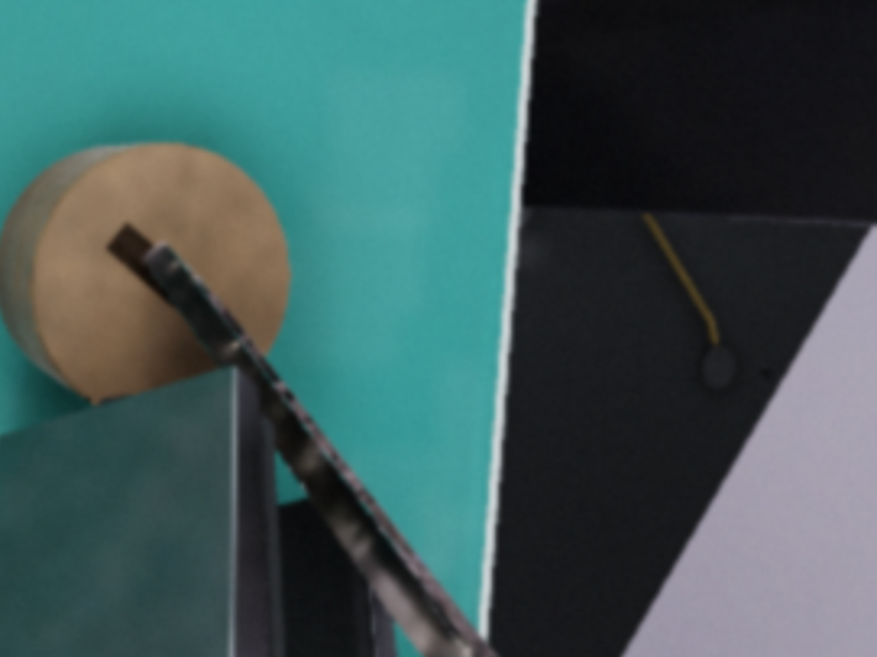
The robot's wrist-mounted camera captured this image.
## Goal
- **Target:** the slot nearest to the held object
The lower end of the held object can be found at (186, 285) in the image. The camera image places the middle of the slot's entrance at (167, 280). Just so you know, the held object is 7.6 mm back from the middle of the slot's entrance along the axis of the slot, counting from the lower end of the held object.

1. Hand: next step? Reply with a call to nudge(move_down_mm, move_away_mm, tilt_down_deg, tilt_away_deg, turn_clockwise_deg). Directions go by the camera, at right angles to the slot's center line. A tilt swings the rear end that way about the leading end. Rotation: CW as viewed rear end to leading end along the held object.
nudge(0.0, 0.5, -26, -18, -3)
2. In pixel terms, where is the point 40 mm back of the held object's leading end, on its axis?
(400, 573)
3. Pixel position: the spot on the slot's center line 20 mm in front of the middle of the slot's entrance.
(235, 298)
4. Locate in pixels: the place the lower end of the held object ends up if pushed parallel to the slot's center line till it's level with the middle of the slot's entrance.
(163, 279)
